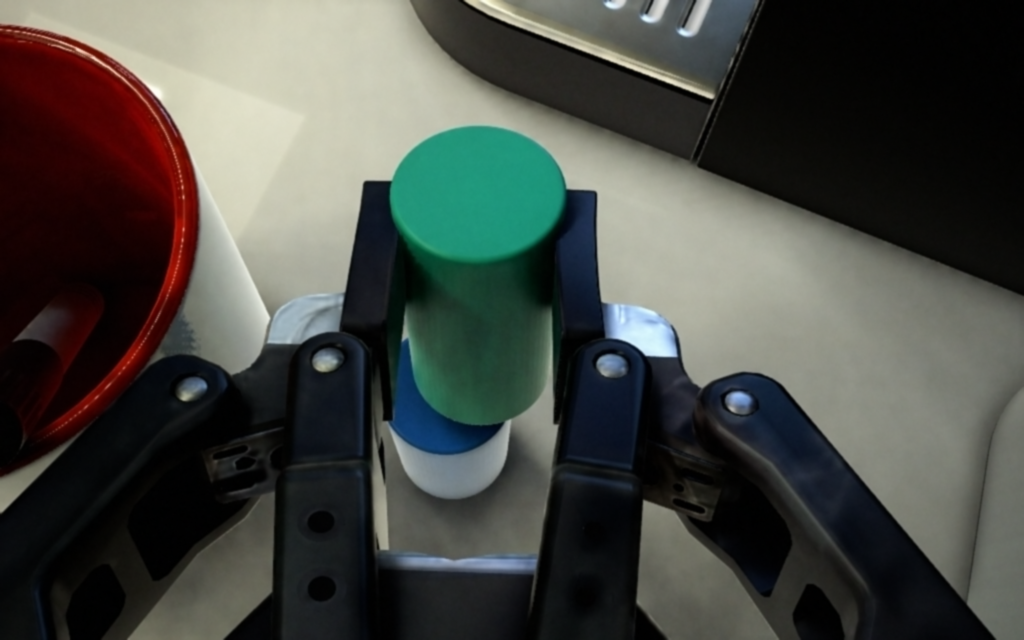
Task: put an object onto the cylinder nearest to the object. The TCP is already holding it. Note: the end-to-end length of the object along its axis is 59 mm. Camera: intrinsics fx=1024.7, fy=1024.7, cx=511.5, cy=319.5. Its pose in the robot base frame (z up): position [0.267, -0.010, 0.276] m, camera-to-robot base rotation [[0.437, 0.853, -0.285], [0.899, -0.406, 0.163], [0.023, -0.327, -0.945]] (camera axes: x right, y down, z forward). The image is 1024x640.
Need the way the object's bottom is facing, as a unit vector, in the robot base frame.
[0.20, -0.09, -0.97]

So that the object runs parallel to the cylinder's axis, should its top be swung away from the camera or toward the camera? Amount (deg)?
Toward, 12.9°

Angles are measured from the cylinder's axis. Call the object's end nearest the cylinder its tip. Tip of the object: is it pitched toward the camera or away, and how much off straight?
Toward, 12.9°

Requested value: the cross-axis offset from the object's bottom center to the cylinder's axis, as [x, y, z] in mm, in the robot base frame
[-0.3, -8.3, 0.0]

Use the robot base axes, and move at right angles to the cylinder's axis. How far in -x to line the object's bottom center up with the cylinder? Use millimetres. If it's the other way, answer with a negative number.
0.3

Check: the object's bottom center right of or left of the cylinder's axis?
Right

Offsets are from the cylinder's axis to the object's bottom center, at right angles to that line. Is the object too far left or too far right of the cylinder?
right

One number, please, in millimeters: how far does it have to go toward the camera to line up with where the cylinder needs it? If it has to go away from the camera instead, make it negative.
+2.7 mm
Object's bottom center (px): [481, 365]
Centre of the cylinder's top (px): [446, 387]
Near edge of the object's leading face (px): [487, 426]
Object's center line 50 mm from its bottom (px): [478, 222]
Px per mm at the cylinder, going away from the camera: 4.4
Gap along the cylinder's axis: 5.9 mm
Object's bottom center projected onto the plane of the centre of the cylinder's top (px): [481, 372]
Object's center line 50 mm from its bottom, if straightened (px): [480, 280]
